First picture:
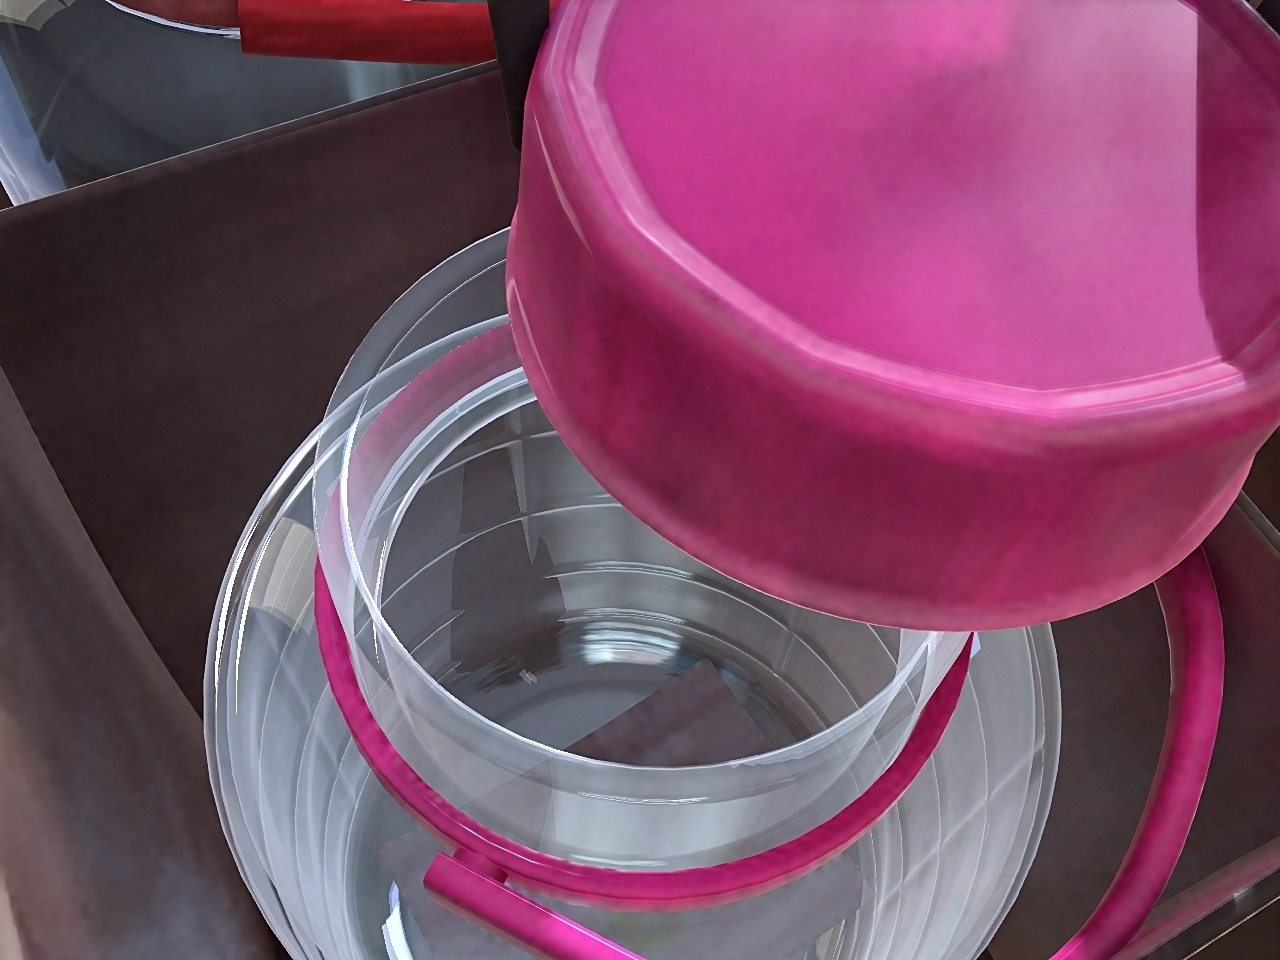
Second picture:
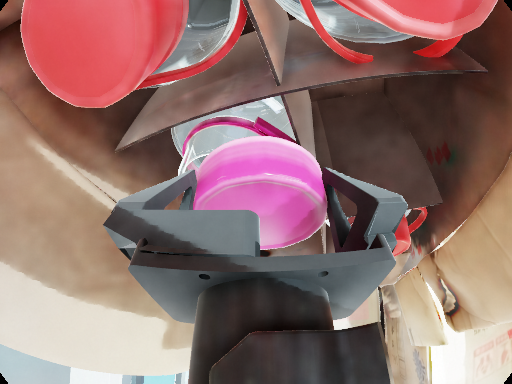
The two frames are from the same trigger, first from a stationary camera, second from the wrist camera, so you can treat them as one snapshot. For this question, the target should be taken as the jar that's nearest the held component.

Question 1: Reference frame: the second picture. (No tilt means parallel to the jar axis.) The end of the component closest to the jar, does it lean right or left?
It leans left.
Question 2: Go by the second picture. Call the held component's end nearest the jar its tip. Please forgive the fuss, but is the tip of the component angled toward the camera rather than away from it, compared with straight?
No
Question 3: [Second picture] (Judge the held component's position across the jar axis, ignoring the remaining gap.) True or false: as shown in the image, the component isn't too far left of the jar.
True
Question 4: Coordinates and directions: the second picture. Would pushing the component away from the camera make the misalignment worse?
No
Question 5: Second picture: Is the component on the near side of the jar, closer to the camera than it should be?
Yes
